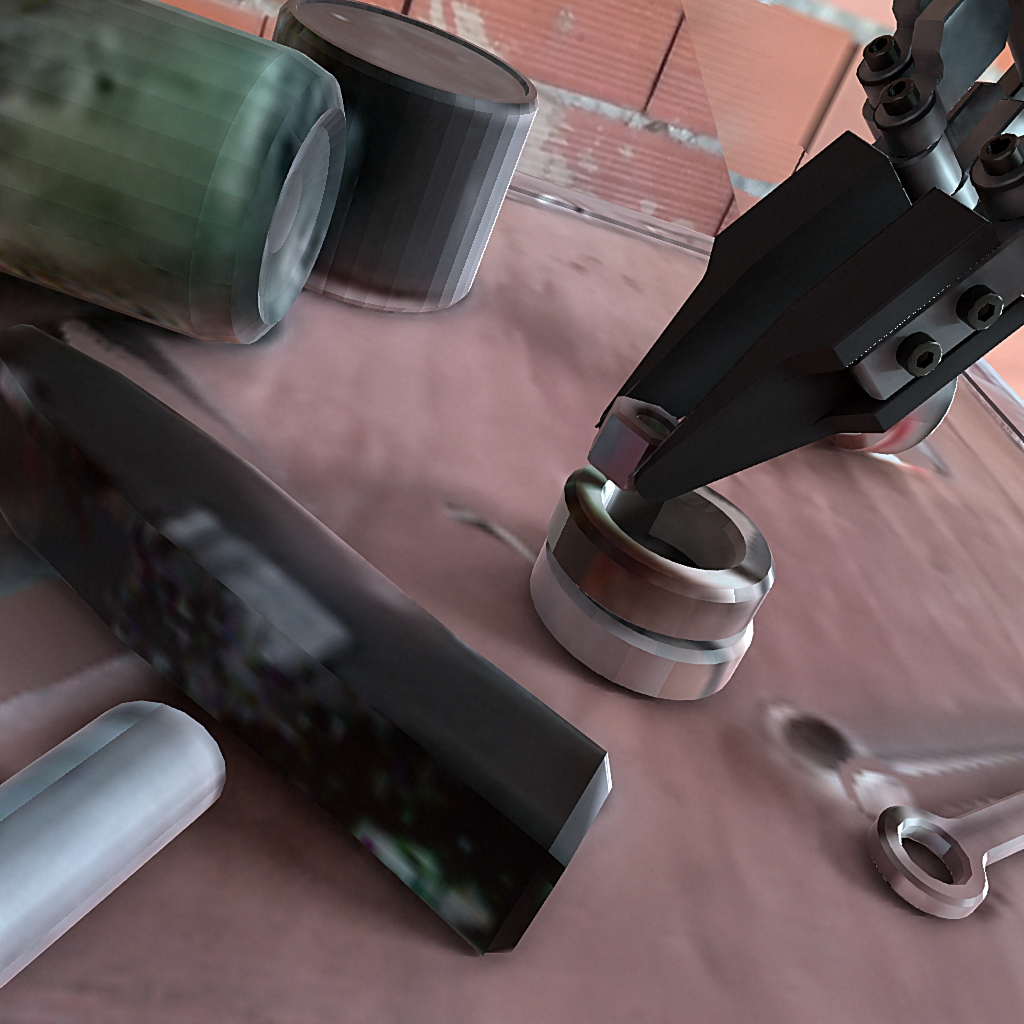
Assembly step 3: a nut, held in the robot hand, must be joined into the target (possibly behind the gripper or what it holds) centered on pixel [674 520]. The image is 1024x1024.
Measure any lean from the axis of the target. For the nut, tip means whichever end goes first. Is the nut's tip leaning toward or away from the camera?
It's leaning toward the camera.

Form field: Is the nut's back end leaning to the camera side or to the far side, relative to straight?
The back end leans 4.3° to the far side.

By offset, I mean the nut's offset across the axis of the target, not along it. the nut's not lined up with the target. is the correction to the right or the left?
to the right

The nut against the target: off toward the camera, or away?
toward the camera

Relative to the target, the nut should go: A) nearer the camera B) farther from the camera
B

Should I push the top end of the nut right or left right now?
Left

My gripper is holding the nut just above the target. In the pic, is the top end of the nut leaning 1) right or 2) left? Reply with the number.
1
